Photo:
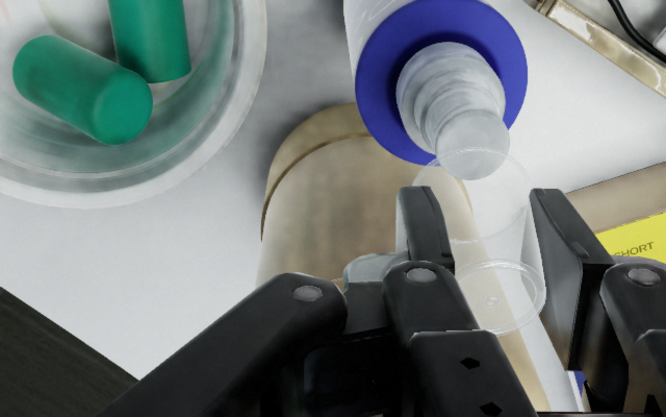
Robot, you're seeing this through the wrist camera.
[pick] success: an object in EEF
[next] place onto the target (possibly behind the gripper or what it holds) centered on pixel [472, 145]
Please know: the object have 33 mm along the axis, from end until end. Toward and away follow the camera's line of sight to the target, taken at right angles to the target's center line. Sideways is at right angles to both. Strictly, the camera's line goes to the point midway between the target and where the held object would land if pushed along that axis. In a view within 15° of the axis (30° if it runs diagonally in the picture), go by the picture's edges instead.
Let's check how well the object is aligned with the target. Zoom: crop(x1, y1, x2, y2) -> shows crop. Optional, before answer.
crop(350, 90, 640, 380)
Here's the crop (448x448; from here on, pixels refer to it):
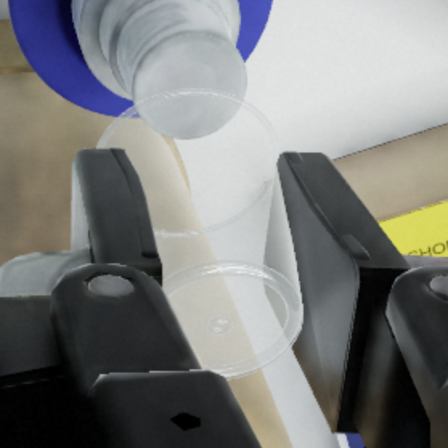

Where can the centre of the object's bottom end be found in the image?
[185, 164]

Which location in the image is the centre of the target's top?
[190, 86]

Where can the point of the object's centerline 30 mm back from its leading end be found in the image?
[216, 309]

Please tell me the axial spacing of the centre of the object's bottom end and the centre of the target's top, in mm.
8 mm

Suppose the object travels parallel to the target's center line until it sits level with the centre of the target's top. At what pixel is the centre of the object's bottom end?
[176, 143]

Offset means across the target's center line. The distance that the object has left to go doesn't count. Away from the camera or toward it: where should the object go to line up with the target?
Toward it

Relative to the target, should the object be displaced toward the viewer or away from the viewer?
Toward the viewer

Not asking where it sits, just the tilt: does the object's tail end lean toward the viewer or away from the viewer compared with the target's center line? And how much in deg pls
Away, 13 degrees

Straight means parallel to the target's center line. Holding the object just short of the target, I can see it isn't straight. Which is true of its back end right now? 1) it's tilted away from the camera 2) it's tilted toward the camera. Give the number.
1

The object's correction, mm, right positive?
5 mm

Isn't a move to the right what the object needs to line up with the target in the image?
Yes

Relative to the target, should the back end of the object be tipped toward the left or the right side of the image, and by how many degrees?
Toward the right side, 7 degrees
